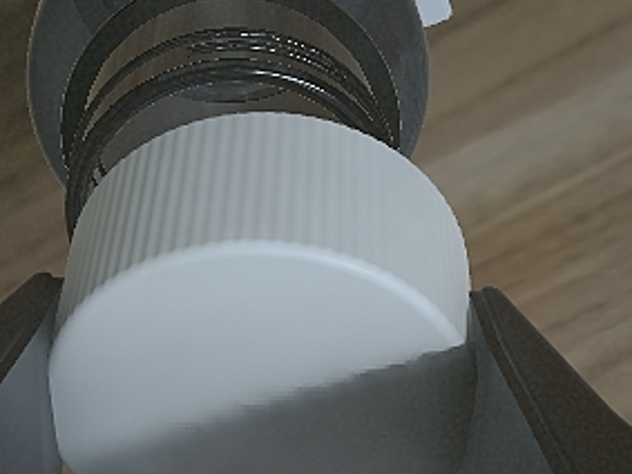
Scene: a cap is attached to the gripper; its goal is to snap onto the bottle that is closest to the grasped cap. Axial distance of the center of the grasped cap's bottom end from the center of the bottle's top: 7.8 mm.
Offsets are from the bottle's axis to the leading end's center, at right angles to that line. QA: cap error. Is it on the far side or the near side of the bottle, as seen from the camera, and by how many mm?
Far side, 2 mm
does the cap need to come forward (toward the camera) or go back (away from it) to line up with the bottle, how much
forward, 2 mm
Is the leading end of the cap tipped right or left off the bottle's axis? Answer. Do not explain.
right
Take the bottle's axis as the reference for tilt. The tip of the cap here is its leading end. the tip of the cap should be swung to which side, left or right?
left
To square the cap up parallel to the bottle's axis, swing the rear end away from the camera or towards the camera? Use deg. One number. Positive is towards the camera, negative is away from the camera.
6.2
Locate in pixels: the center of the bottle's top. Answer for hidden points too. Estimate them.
(234, 223)
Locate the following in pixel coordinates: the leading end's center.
(268, 282)
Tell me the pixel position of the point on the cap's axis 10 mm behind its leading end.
(263, 353)
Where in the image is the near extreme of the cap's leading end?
(257, 110)
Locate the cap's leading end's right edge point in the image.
(467, 280)
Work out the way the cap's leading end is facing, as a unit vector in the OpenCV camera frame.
[0.04, -0.69, 0.72]
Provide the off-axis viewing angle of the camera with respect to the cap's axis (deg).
39.3
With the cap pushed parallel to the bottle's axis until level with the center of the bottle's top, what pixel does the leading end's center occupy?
(264, 238)
